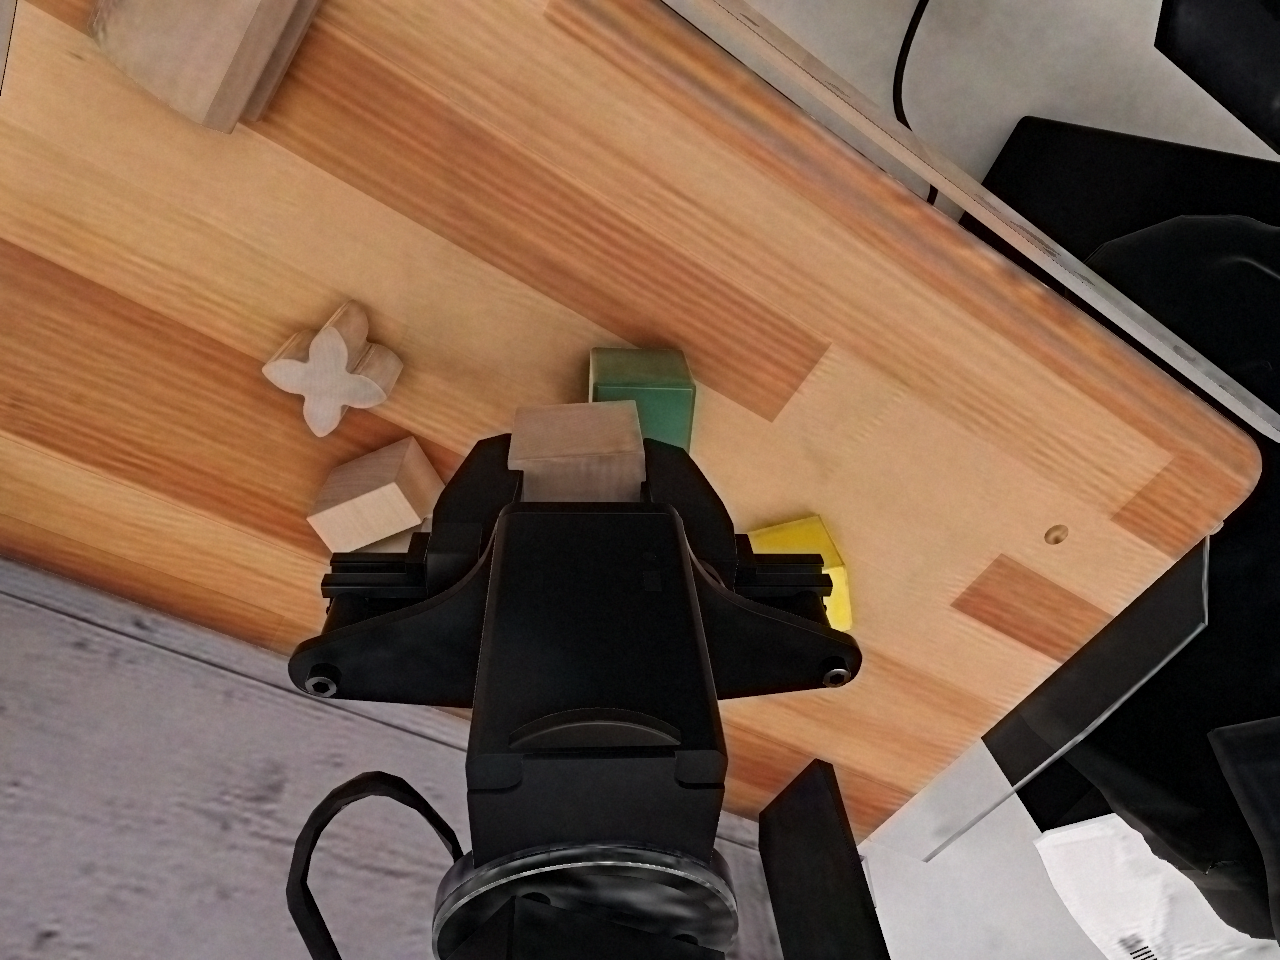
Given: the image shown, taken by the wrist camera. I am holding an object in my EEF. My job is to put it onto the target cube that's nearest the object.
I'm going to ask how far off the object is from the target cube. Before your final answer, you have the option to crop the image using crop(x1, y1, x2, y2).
crop(400, 230, 820, 650)
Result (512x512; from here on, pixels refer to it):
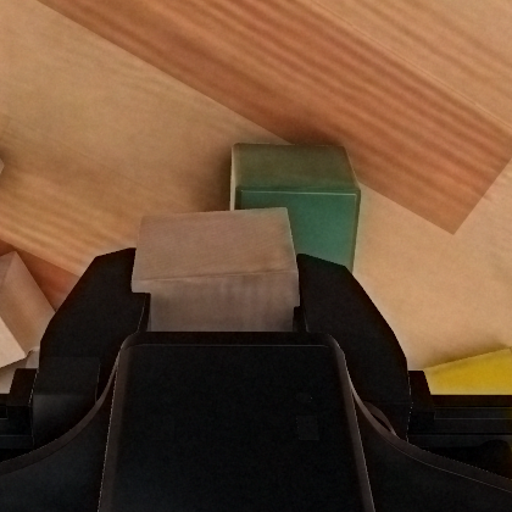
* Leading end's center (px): [219, 272]
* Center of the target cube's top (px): [295, 246]
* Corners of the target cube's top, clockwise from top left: [235, 185], [363, 189], [350, 302], [230, 299]
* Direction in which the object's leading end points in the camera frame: [-0.08, -0.48, 0.87]
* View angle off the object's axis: 27°
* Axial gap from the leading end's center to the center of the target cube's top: 17.9 mm
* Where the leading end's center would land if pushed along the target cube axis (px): [218, 235]
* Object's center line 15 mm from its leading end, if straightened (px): [219, 308]
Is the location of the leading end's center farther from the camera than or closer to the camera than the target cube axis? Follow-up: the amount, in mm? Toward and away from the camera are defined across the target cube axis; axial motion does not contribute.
4.7 mm closer
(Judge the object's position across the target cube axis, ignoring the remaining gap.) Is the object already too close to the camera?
Yes
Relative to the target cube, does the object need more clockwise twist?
Yes.
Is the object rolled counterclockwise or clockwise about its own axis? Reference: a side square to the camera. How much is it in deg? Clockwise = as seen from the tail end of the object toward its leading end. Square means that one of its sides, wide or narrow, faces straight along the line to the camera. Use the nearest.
3° counterclockwise
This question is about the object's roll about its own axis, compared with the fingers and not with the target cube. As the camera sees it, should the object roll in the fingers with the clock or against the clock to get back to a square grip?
with the clock
